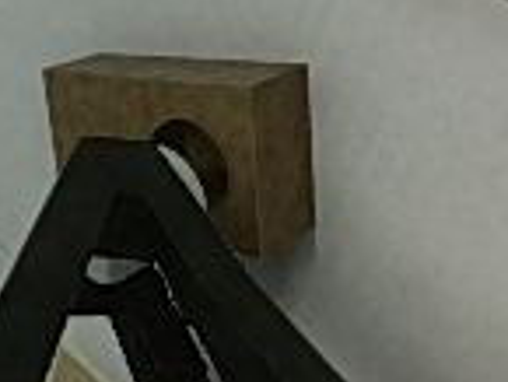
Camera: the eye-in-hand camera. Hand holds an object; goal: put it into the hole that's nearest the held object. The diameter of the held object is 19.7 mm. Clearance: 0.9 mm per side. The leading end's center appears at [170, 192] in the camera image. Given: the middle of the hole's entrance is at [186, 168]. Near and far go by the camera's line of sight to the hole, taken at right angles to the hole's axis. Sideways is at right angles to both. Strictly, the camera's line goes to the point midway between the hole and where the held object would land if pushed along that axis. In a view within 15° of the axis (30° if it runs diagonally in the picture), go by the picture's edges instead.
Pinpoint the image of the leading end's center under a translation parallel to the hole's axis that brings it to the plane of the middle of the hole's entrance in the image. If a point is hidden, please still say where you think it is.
[206, 174]
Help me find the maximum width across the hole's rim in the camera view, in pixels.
103 px
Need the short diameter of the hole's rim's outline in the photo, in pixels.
73 px
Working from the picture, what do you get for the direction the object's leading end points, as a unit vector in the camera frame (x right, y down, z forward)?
[0.75, -0.34, 0.57]
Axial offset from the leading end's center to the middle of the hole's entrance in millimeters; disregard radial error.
11.4 mm
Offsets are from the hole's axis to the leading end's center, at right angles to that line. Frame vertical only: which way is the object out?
Toward the bottom
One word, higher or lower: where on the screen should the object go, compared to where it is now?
higher
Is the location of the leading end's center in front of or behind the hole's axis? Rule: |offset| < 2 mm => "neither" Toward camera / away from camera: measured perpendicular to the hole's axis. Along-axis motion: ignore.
In front
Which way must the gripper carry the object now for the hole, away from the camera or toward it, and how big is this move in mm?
Away from the camera, 4.5 mm.
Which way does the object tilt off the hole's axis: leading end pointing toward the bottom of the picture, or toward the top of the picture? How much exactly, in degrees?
Up, 2°
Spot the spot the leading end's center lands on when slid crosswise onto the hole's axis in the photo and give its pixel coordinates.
[149, 185]
